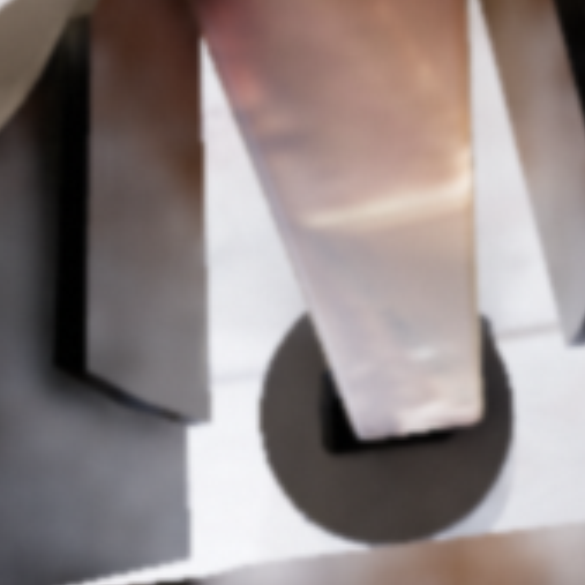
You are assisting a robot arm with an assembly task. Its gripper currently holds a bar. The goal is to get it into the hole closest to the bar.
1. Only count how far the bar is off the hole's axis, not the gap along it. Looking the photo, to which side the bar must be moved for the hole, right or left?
Left
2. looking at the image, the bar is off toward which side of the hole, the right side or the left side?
the right side
